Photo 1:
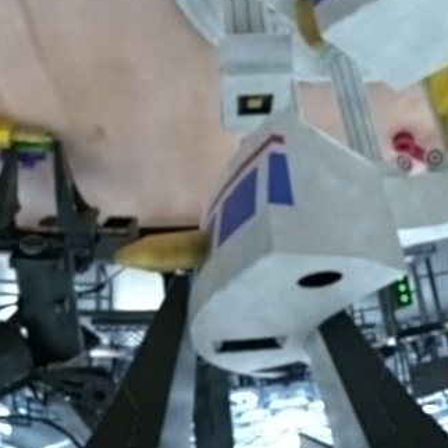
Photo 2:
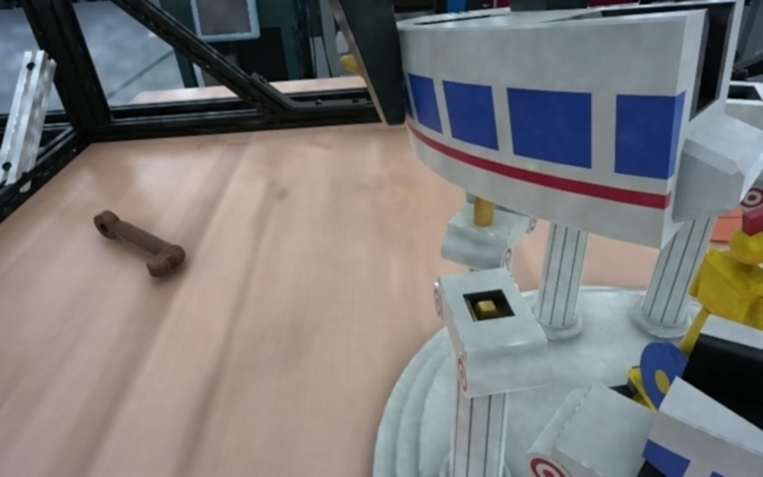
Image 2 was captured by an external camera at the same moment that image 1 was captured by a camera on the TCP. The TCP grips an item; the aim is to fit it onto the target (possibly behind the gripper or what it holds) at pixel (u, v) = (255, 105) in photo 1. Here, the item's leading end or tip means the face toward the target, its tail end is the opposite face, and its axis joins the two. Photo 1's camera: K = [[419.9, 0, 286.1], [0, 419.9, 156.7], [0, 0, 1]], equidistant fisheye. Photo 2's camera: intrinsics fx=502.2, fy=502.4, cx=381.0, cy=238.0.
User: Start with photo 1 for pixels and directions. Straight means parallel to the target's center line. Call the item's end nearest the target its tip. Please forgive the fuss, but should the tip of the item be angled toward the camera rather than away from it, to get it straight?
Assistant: Yes

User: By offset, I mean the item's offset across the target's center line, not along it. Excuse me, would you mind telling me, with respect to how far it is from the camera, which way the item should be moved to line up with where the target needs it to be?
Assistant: Nearer the camera
